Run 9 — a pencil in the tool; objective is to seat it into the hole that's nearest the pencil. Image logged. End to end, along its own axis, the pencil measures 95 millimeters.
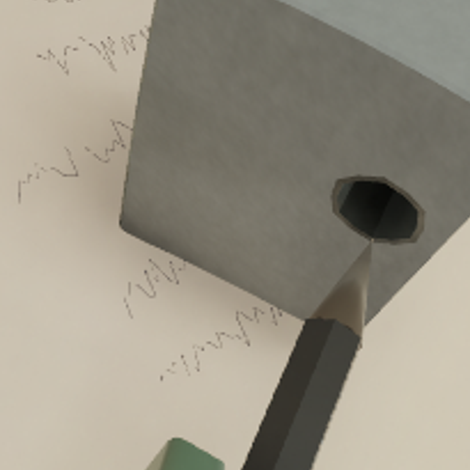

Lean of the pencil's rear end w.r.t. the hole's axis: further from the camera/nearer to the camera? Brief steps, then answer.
If it were straight, the pencil would be seen about 53° from end-on
It's seen about 50° from end-on
Its rear end leans 53 - 50 = 3° nearer to the camera, so its leading end points further from the camera
=> nearer

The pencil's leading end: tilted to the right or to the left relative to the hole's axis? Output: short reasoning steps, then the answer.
Leading end at [372, 239]
30 mm back along its center line: [283, 455]
If it were straight, that would be at [271, 456]
The difference has a component of 10.1 px to the right
At about 9.9 px/mm, that's 10.1 / 9.9 = 1.0 mm
Its rear end leans asin(1.0 / 30) = 2° that way, so its leading end points to the left
=> left

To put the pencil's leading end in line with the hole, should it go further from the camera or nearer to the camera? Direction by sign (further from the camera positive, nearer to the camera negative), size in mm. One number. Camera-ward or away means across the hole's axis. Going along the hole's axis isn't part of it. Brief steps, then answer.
Leading end at [372, 239], hole at [377, 211]
Gap along the axis ≈ 3.0 mm
Pushed straight in, it lands at [380, 221]
Its miss has a component of 8.1 px further from the camera
Scale that way ≈ 5.08 px/mm
Offset = 8.1 / 5.08 = 1.6 mm
=> -1.6

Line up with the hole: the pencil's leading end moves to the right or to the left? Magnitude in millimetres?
left, 0.9 mm
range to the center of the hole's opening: 9.1 cm
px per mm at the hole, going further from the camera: 5.1
